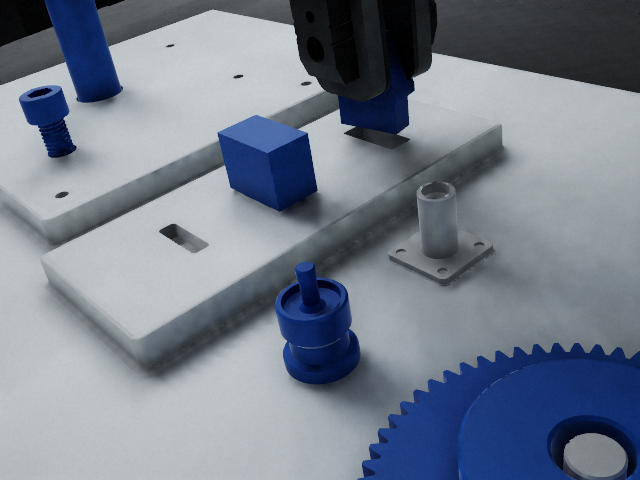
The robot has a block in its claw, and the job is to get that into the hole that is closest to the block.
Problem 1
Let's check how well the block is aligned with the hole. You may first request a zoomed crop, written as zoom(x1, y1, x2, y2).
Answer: zoom(310, 70, 420, 180)
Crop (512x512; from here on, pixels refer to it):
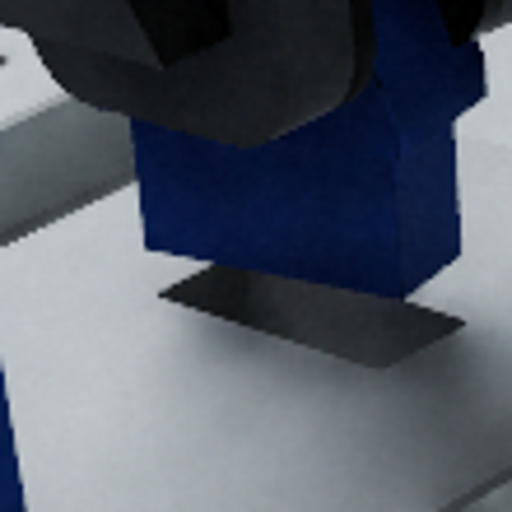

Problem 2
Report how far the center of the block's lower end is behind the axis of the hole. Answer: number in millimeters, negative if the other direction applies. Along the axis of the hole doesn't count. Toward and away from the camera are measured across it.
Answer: 0

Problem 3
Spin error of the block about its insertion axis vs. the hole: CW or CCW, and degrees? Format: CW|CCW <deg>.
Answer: CCW 10

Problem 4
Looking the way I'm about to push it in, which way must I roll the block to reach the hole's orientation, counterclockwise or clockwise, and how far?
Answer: Clockwise, 10°.

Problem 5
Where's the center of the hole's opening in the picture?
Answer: (309, 306)

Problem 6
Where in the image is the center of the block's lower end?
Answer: (301, 251)

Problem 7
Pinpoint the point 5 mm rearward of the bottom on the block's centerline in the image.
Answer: (294, 173)

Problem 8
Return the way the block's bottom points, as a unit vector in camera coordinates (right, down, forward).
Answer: [0.12, 0.83, 0.54]

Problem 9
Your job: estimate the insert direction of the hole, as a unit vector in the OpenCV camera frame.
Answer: [0.15, 0.83, 0.53]

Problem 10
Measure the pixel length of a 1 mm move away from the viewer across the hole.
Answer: 7.0

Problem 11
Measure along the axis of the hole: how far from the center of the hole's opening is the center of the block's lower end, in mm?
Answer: 4 mm

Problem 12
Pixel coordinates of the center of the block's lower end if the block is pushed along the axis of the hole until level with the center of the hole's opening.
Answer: (307, 307)
